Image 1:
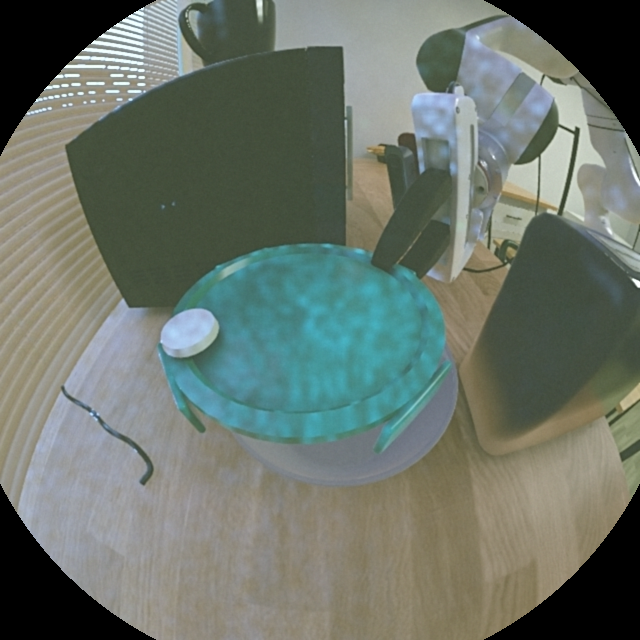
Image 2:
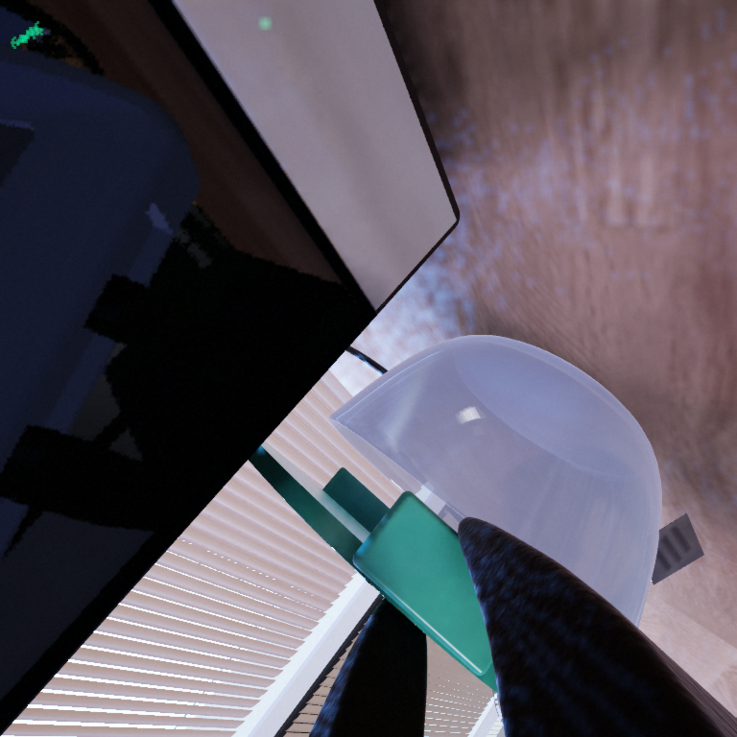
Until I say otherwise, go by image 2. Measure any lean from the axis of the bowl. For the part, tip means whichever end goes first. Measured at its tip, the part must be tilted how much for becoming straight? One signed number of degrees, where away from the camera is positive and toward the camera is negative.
-3°
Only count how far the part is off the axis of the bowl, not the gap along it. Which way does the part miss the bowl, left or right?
left
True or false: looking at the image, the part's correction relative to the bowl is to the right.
True
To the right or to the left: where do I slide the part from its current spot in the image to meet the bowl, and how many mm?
To the right, 22 mm
